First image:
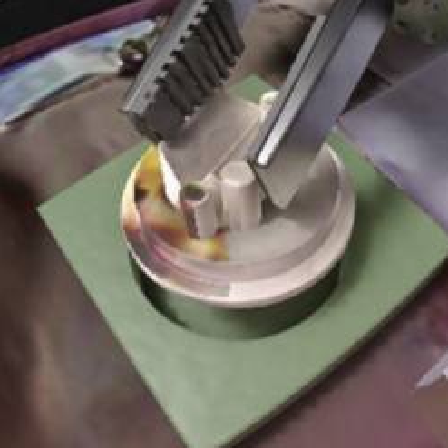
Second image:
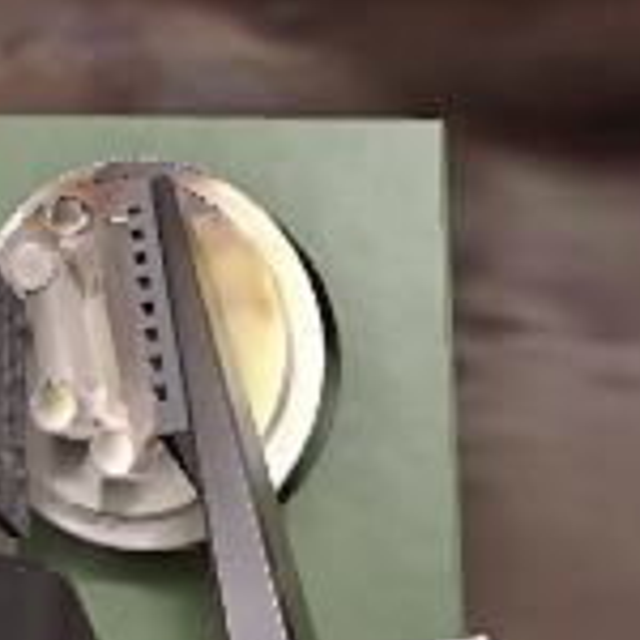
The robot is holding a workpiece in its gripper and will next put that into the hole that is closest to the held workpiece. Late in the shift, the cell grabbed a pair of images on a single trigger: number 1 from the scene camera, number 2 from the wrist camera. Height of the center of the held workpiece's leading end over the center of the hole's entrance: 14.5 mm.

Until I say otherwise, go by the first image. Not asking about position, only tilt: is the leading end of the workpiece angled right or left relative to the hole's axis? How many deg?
0.7° right
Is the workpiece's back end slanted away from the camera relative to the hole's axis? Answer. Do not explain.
yes
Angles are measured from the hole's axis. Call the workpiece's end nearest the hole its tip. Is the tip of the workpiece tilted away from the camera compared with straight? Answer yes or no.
no
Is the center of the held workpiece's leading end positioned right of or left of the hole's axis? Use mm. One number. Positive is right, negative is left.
0.5
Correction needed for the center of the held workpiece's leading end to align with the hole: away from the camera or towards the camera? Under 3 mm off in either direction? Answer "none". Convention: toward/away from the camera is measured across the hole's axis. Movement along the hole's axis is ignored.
none
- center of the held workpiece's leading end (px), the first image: [237, 203]
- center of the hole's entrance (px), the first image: [237, 231]
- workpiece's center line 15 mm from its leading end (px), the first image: [234, 167]
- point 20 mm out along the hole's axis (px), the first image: [235, 194]
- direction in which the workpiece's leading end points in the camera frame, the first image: [0.26, 0.58, 0.77]
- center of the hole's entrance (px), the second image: [155, 346]
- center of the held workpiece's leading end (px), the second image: [135, 340]
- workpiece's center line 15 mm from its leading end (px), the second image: [115, 331]
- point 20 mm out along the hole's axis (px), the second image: [125, 330]
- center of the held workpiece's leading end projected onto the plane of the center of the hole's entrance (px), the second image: [157, 351]
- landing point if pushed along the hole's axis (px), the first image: [239, 229]
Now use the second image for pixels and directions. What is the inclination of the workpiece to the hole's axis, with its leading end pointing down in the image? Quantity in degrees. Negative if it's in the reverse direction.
-0.5
